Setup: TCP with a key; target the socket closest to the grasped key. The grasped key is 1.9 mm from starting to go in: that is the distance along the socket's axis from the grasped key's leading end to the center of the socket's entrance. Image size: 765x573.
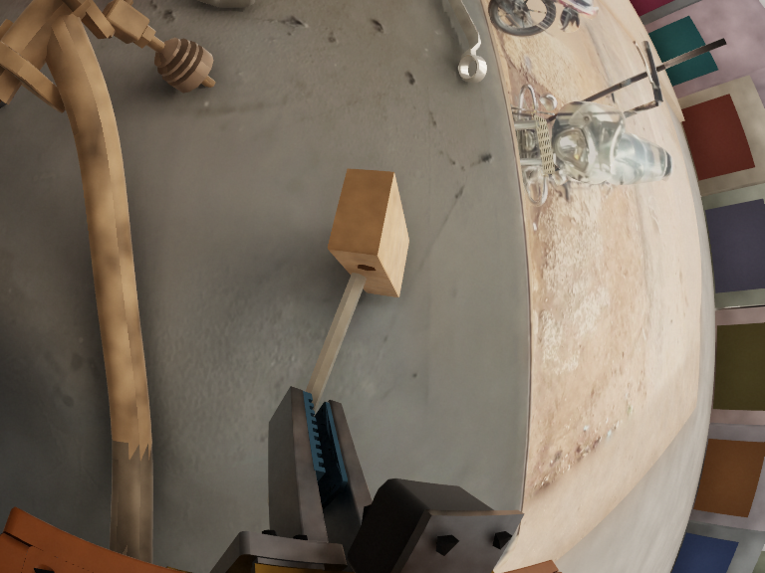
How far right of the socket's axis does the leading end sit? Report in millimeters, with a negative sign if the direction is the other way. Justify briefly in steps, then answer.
Leading end at (359,275), socket at (365,267)
Gap along the axis ≈ 1.9 mm
Pushed straight in, it lands at (360,271)
Its miss has a component of 4.5 px left
Scale that way ≈ 2.35 px/mm
Offset = 4.5 / 2.35 = 1.9 mm
Answer: -1.9
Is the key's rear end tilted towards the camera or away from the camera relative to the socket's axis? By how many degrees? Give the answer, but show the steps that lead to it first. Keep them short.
If it were straight, the key would be seen about 77° from end-on
It's seen about 76° from end-on
Its rear end leans 77 - 76 = 1° towards the camera, so its leading end points away from the camera
Answer: towards, 1°
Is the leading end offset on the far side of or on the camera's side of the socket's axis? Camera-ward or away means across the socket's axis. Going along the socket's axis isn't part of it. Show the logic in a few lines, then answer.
Leading end at (359,275), socket at (365,267)
Gap along the axis ≈ 1.9 mm
Pushed straight in, it lands at (360,271)
Its miss has a component of 5.0 px away from the camera
Scale that way ≈ 0.56 px/mm
Offset = 5.0 / 0.56 = 8.9 mm
Answer: far side
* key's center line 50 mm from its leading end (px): (317,384)
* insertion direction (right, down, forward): [0.18, -0.96, 0.20]
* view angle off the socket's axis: 76°
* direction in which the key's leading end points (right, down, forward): [0.34, -0.91, 0.23]
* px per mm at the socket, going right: 2.4
